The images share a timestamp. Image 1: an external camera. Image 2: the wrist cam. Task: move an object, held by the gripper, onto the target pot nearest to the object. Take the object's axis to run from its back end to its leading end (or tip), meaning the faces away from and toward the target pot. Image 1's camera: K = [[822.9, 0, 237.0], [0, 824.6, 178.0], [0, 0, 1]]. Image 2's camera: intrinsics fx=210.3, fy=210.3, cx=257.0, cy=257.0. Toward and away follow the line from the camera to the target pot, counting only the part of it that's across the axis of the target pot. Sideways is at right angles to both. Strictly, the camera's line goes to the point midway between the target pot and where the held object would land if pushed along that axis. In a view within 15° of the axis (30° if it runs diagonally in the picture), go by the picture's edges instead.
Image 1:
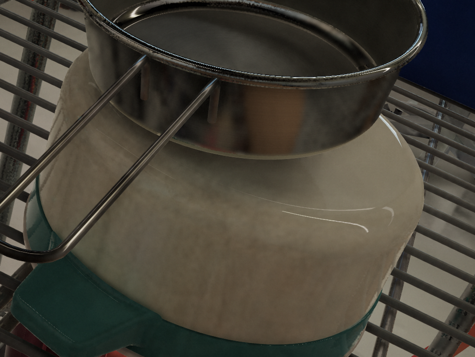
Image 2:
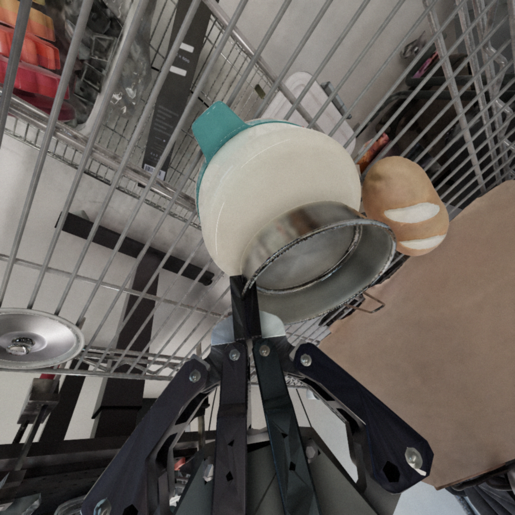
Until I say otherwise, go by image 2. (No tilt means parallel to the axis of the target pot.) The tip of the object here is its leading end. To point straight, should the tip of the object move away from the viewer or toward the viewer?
away
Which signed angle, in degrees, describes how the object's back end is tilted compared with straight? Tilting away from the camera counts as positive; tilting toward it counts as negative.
+10°
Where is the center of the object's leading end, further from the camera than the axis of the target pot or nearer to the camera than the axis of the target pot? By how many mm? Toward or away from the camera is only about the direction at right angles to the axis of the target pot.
Further, 12.8 mm
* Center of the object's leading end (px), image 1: (237, 75)
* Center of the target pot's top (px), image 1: (258, 109)
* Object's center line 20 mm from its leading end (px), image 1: (248, 14)
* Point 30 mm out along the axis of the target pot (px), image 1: (292, 25)
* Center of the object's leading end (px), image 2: (300, 253)
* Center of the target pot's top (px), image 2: (290, 228)
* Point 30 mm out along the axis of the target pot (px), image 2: (309, 251)
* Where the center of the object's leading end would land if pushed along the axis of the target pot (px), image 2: (292, 243)
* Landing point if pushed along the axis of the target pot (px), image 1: (224, 111)
